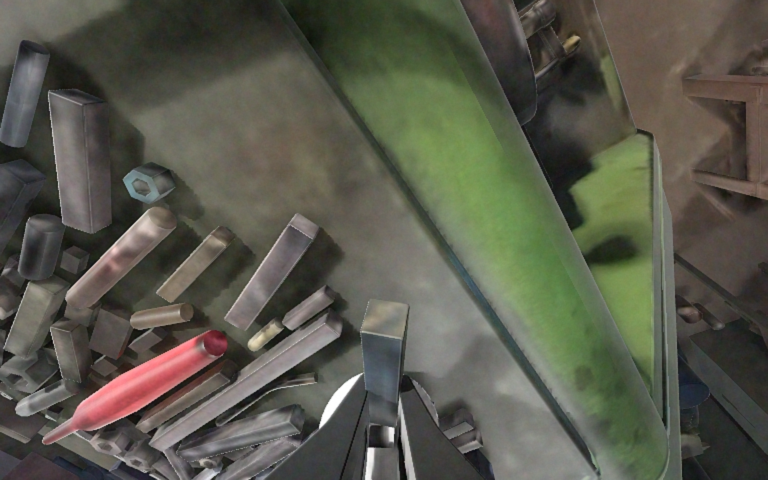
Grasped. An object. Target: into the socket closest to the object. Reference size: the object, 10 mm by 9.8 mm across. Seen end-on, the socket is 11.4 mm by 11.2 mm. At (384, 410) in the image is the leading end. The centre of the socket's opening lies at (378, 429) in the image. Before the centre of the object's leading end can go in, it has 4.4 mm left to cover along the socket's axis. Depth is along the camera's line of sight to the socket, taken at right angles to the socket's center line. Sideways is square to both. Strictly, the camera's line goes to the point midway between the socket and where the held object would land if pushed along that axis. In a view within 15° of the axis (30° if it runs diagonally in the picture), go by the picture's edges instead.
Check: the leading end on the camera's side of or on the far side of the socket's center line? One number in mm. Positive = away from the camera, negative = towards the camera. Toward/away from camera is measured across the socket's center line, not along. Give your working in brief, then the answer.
Leading end at (384, 410), socket at (378, 429)
Gap along the axis ≈ 4.4 mm
Pushed straight in, it lands at (385, 414)
Its miss has a component of 10.1 px away from the camera
Scale that way ≈ 3.0 px/mm
Offset = 10.1 / 3.0 = 3.4 mm
So: +3.4
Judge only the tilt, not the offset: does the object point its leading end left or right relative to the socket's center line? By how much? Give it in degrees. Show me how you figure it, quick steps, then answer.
Leading end at (384, 410)
50 mm back along its center line: (385, 337)
If it were straight, that would be at (363, 340)
The difference has a component of 21.4 px right
At about 4.09 px/mm, that's 21.4 / 4.09 = 5.2 mm
Its rear end leans asin(5.2 / 50) = 6° that way, so its leading end points left
So: left, 6 deg
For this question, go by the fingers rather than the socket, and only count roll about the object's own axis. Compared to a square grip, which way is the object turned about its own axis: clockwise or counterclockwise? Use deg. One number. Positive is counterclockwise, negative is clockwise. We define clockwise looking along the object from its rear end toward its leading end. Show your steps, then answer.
Across its leading end, its midline runs from (371, 407) to (398, 413)
Square in the fingers, that would run from (370, 410) to (398, 411)
So it's rolled about 9° clockwise
So: -9
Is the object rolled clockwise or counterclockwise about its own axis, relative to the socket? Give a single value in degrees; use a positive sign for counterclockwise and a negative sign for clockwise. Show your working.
Across its leading end, its midline runs from (371, 407) to (398, 413)
Matched to the socket, that would run from (370, 410) to (398, 411)
So it's rolled about 9° clockwise
So: -9
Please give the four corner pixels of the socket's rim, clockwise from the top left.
(363, 411), (394, 411), (393, 448), (361, 447)
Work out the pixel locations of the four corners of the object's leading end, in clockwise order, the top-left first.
(374, 393), (400, 399), (395, 429), (367, 422)
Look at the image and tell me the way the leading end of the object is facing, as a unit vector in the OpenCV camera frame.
[0.00, 0.72, 0.69]
